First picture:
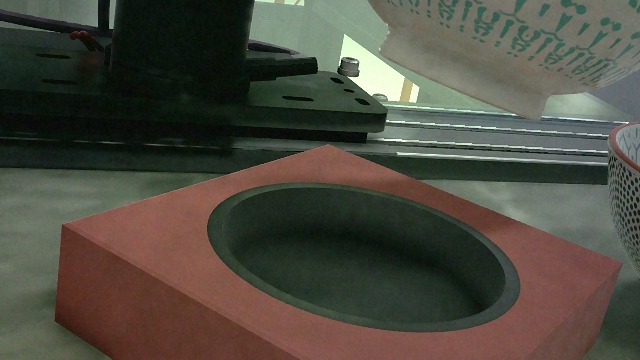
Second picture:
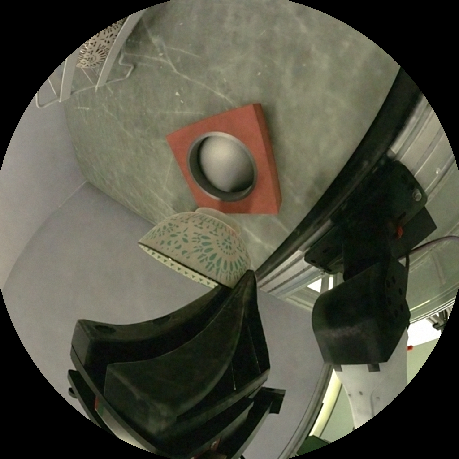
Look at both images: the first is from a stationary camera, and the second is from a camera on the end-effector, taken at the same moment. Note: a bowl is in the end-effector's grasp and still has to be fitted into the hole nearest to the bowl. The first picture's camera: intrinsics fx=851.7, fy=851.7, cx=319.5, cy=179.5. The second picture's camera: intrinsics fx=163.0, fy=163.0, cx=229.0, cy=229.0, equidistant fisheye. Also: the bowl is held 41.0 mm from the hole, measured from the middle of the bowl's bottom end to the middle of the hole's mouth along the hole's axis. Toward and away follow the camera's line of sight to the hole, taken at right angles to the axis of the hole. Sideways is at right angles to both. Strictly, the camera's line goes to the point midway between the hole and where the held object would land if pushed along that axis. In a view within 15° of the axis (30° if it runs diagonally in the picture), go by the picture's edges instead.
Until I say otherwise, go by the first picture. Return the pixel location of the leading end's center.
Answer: (457, 86)

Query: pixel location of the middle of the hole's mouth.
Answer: (364, 245)

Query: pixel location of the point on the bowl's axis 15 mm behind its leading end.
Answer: (477, 40)

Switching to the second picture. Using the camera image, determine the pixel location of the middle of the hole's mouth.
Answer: (219, 170)

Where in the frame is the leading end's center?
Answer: (217, 222)

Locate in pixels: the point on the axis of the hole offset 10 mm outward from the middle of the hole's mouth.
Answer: (214, 173)

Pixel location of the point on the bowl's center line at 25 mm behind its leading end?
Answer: (207, 243)

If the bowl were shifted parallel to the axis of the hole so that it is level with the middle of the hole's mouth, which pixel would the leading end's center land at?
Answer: (232, 201)

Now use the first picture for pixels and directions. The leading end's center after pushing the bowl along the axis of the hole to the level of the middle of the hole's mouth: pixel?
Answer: (427, 207)

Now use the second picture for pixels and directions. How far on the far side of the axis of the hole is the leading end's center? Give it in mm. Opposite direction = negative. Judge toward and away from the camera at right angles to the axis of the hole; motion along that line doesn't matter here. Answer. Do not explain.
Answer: +24.1

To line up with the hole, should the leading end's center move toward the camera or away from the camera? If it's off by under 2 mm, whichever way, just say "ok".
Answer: toward

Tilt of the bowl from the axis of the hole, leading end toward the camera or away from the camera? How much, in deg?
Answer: 12° toward

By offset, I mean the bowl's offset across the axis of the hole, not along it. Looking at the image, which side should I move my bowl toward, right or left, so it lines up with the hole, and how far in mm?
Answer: Left, 35.6 mm

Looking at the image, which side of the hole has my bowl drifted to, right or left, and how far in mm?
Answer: Right, 35.6 mm

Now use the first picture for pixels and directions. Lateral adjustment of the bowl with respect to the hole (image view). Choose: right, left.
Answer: Left

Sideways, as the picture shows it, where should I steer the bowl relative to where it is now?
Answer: Further left
